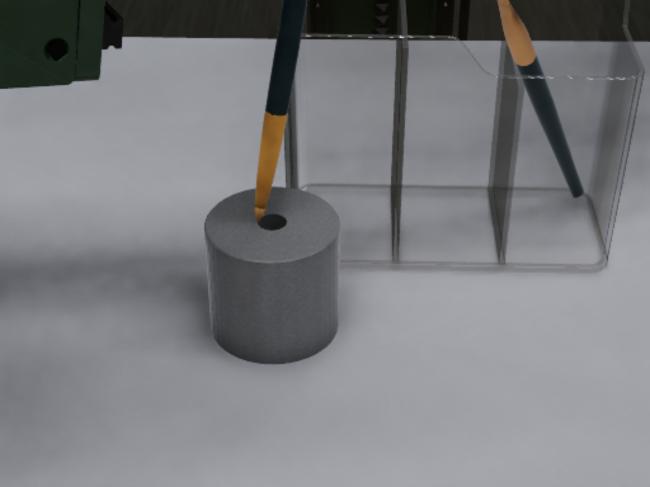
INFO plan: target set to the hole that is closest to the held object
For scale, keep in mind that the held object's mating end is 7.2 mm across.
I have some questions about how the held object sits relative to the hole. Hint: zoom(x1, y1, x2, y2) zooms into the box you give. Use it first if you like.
zoom(190, 130, 320, 260)
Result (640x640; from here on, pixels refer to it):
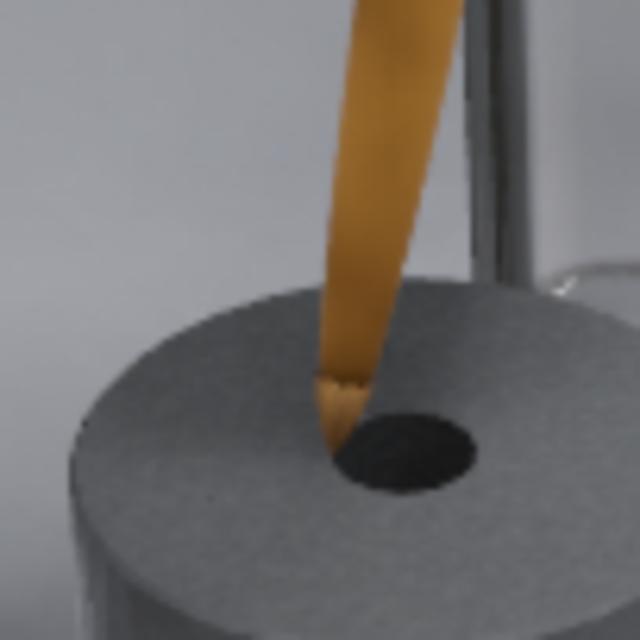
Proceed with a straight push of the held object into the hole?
No. Swing the held object's back end 10.2° to the left and 4.7° toward the viewer, pivoting on its lower end. Move the held object 5.0 mm to the right. Then guide it straight in.
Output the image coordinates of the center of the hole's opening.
(404, 452)
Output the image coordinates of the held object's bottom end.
(332, 455)
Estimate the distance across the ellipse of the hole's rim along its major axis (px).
145 px
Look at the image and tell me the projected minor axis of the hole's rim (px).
80 px
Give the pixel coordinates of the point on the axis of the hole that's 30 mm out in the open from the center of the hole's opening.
(394, 79)
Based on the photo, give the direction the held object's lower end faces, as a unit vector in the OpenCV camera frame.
[-0.18, 0.86, 0.48]
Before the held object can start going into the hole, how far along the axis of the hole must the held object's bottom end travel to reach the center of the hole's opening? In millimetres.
0.3 mm
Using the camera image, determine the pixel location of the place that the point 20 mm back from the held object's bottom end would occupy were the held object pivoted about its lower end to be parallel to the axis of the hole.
(323, 209)
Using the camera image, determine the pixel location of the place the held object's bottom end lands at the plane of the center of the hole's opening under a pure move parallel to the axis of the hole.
(332, 459)
